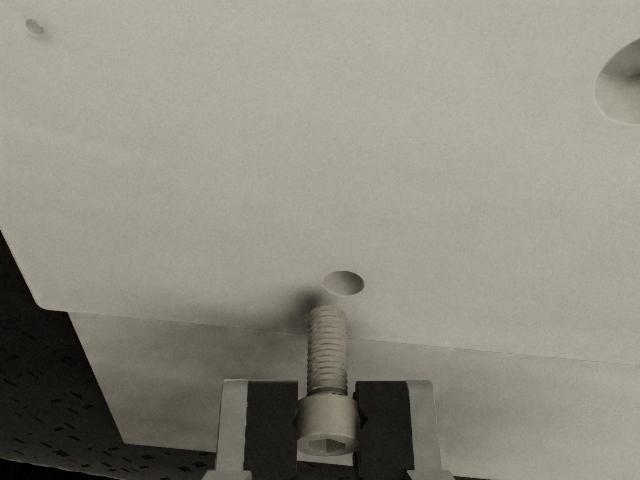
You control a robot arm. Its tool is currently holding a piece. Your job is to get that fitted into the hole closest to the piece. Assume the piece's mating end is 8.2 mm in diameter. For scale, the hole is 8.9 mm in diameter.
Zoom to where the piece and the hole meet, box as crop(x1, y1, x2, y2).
crop(190, 200, 470, 480)
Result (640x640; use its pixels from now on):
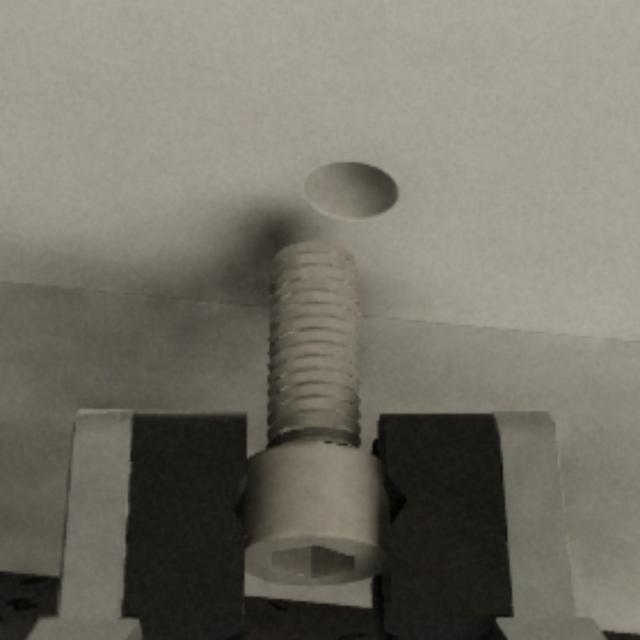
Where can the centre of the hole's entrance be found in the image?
[350, 192]
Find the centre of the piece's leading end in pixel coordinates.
[314, 263]
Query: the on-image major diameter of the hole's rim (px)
92 px
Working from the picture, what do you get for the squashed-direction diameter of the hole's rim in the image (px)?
56 px
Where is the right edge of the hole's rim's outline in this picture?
[397, 196]
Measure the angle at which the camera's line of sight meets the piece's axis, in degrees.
61°
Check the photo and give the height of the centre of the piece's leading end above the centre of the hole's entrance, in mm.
8 mm
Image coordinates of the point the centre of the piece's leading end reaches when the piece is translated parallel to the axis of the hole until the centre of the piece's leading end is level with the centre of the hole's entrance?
[320, 191]
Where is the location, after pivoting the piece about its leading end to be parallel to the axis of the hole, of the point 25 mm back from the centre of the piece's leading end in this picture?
[291, 513]
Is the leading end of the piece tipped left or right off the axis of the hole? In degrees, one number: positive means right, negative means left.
-4
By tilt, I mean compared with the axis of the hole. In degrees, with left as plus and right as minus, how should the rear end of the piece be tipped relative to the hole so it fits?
+4°
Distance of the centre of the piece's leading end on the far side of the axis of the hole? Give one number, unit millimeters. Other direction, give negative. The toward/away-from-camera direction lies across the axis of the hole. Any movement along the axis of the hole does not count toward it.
0
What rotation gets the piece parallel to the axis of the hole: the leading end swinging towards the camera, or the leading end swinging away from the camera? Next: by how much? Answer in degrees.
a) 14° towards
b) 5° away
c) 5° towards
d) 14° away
b
